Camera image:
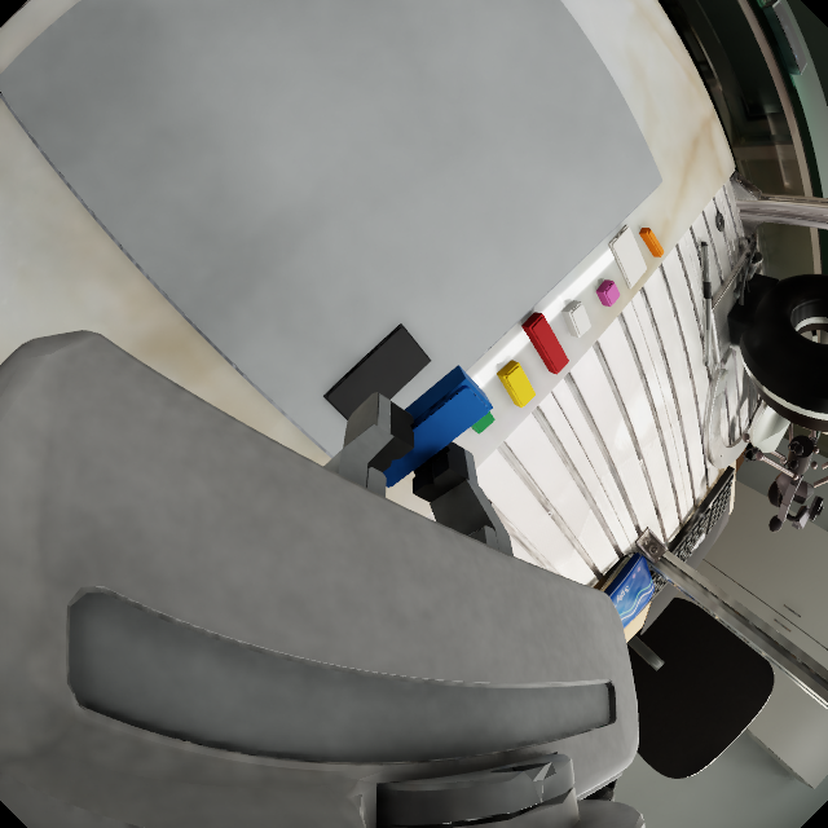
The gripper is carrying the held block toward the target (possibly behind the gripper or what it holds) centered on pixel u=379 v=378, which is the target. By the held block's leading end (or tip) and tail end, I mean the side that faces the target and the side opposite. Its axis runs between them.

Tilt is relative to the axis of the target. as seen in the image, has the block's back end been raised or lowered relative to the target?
it's been lowered.

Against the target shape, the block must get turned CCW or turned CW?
CW

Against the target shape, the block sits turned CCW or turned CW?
CCW

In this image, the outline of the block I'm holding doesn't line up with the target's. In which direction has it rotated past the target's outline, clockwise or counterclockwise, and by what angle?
Counterclockwise, 5.8°.

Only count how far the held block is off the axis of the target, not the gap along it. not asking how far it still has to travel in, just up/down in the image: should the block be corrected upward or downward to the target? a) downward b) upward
a

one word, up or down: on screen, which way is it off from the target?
up

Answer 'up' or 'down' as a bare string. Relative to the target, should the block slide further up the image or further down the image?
down

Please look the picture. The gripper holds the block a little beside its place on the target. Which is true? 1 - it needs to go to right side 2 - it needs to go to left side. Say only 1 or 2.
1

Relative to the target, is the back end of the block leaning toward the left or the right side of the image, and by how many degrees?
Toward the left side, 12.4 degrees

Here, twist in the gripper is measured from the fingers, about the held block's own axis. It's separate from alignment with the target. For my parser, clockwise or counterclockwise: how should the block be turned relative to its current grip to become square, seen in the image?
counterclockwise

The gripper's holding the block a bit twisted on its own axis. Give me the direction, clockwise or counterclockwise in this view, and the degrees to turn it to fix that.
Counterclockwise, 7.6°
